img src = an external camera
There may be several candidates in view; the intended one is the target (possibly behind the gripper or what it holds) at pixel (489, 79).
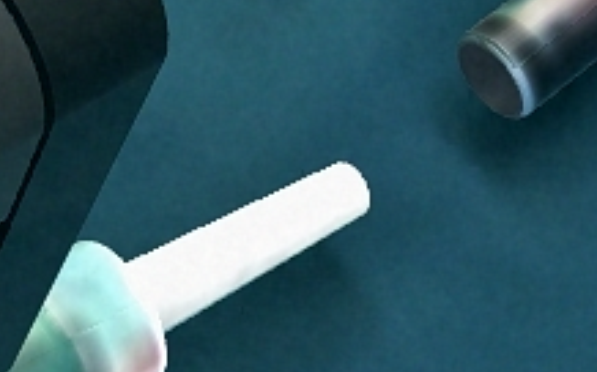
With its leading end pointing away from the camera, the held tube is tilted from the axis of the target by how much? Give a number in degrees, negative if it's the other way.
12
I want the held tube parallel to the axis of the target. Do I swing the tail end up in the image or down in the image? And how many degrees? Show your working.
Leading end at (351, 188)
30 mm back along its center line: (123, 309)
If it were straight, that would be at (130, 360)
The difference has a component of 43.6 px up in the image
At about 10.13 px/mm, that's 43.6 / 10.13 = 4.3 mm
Its tail end leans asin(4.3 / 30) = 8° that way, so its leading end points down in the image
So: down, 8°
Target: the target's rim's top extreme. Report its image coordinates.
(462, 45)
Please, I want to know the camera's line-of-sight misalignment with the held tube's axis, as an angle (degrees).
57°
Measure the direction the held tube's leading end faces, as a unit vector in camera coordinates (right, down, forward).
[0.75, -0.42, 0.52]
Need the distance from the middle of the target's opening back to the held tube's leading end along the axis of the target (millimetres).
20.4 mm
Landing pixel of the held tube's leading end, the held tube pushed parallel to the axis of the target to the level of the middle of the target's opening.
(490, 79)
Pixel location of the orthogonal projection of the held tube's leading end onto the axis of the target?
(349, 188)
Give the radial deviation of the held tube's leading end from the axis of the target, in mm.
0.3 mm
